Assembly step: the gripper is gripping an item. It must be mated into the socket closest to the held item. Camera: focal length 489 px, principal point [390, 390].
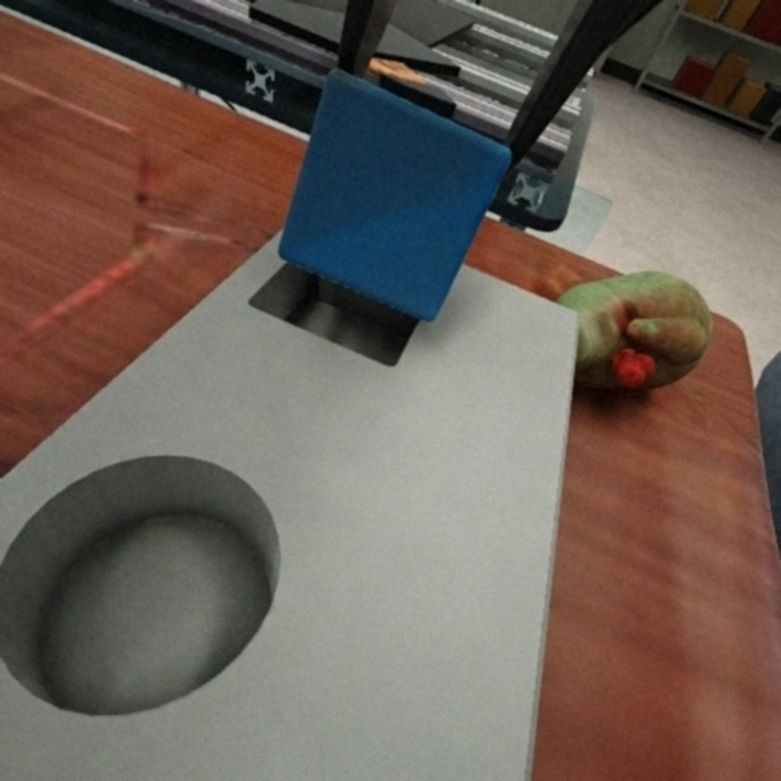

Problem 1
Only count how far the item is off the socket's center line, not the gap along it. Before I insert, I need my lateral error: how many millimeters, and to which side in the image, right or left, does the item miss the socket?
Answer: 2.6 mm, right
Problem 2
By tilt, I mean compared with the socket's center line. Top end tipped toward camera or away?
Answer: away
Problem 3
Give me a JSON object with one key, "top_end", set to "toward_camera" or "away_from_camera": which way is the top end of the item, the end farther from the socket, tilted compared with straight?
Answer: {"top_end": "away_from_camera"}
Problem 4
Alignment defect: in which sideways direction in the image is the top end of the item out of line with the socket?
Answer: Right
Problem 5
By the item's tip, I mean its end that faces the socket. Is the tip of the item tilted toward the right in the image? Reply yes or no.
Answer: no
